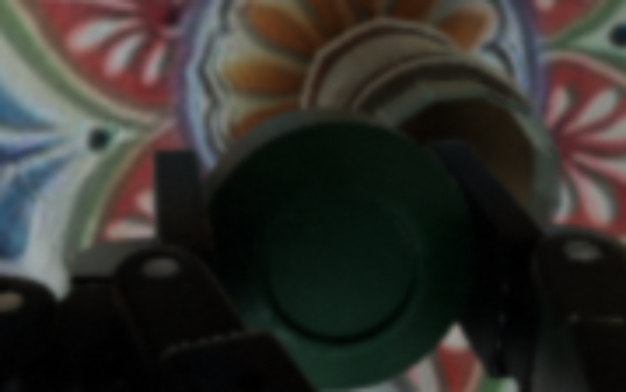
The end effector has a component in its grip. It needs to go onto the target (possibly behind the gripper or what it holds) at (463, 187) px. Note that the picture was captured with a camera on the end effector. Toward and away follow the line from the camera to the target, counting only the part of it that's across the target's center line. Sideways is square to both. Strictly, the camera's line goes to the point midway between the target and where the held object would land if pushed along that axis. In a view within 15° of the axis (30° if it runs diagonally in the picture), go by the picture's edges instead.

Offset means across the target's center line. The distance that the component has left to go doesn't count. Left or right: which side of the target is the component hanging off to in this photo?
left
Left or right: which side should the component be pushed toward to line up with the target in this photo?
right
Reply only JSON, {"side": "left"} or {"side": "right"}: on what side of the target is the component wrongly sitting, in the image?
{"side": "left"}
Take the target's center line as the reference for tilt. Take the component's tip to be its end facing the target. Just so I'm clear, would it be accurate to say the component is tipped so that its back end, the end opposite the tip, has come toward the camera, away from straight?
No
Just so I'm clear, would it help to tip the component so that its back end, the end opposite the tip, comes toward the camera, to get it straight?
Yes
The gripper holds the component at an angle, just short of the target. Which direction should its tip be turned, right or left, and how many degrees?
Right, 3 degrees
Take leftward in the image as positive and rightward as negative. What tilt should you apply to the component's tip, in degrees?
-3°
